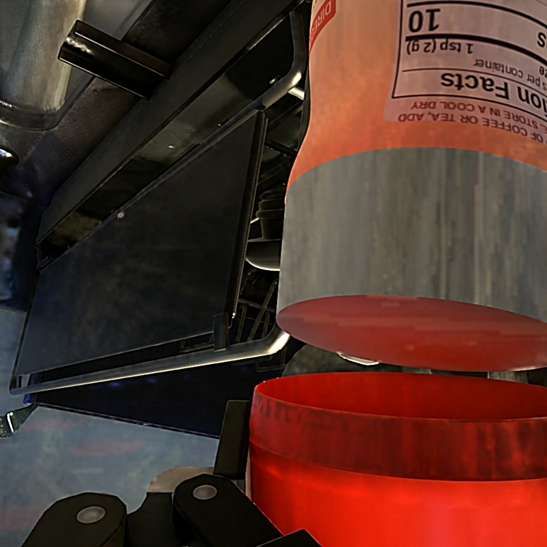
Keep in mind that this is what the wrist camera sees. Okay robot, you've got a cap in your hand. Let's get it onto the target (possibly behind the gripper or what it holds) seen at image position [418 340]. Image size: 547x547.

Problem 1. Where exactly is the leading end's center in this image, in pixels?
[413, 389]
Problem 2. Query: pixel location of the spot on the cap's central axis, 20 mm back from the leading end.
[413, 479]
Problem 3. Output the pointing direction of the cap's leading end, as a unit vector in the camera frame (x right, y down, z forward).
[0.02, -1.00, 0.04]
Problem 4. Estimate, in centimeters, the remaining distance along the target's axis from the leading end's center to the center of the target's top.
1.12 cm
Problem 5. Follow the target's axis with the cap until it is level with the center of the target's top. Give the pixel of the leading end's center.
[417, 341]
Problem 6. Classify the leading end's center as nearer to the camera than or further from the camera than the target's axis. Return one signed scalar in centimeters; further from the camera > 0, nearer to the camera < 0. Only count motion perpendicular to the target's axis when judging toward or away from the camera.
0.06
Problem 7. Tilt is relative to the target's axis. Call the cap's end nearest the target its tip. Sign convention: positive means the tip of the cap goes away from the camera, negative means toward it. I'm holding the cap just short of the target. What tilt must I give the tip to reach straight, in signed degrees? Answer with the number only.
17
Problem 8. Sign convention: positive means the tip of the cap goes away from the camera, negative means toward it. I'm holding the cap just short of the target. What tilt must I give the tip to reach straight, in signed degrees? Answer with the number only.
17
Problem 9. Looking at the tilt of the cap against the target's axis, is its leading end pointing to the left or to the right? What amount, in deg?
left, 4°
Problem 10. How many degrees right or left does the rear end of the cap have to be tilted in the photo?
4° left.
